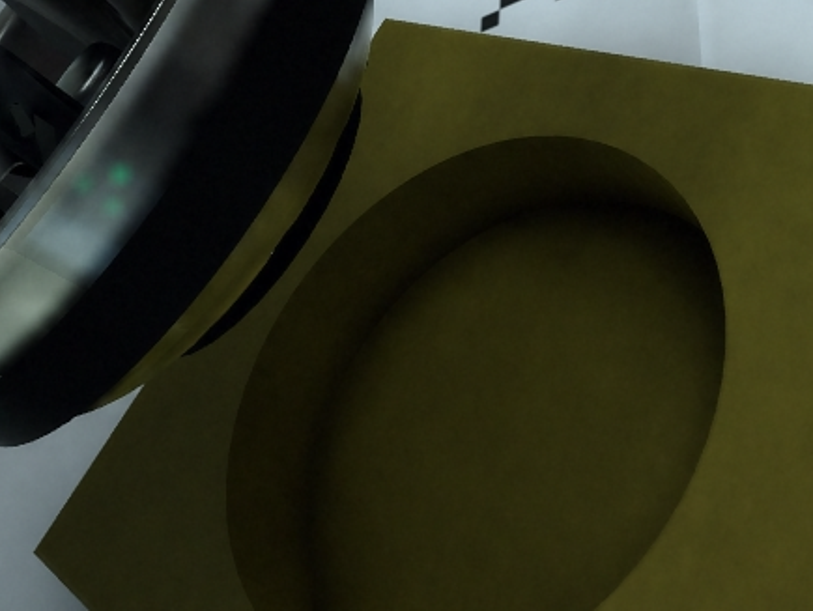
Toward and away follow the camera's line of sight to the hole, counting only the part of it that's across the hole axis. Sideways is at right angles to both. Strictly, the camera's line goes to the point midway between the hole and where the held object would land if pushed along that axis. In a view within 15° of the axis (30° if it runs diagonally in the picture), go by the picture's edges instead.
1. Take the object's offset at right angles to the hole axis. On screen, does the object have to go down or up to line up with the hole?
Down
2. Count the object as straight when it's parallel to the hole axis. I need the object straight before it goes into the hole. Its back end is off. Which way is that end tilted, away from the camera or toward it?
Away from the camera.
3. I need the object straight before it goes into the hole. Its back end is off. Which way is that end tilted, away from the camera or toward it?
Away from the camera.
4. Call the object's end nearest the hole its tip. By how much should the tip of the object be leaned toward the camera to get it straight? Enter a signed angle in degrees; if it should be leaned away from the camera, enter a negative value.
-13°
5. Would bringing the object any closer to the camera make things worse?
No
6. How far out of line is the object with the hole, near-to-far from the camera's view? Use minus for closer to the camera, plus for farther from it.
+7.6 mm
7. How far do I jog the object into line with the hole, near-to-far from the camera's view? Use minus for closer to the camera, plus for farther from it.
-7.6 mm
